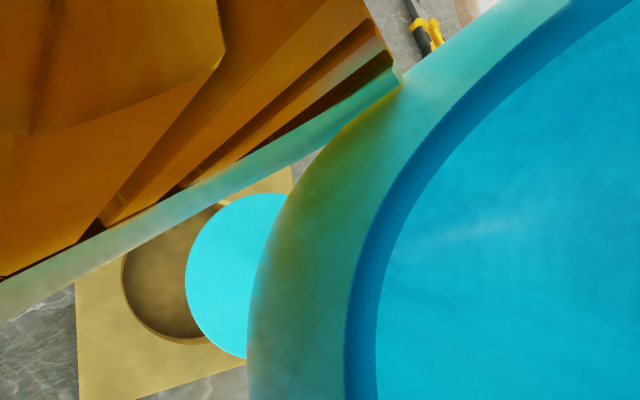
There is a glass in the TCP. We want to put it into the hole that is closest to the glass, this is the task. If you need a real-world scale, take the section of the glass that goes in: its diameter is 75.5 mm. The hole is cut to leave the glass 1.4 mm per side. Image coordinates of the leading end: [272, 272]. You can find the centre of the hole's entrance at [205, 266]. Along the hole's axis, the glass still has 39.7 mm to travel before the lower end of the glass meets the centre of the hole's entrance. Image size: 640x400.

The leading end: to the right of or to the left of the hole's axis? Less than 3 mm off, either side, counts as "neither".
Right
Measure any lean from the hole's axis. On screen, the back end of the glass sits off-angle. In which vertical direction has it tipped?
Down
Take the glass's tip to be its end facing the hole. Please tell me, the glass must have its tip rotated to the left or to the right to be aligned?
To the left.
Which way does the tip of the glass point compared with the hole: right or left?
Right
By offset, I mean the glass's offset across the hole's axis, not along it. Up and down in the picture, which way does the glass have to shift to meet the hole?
Up
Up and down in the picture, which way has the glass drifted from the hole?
Down
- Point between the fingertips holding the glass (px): [479, 286]
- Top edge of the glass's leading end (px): [278, 193]
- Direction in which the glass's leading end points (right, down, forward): [-0.43, 0.12, 0.89]
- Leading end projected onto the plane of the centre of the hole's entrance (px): [248, 276]
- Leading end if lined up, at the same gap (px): [220, 259]
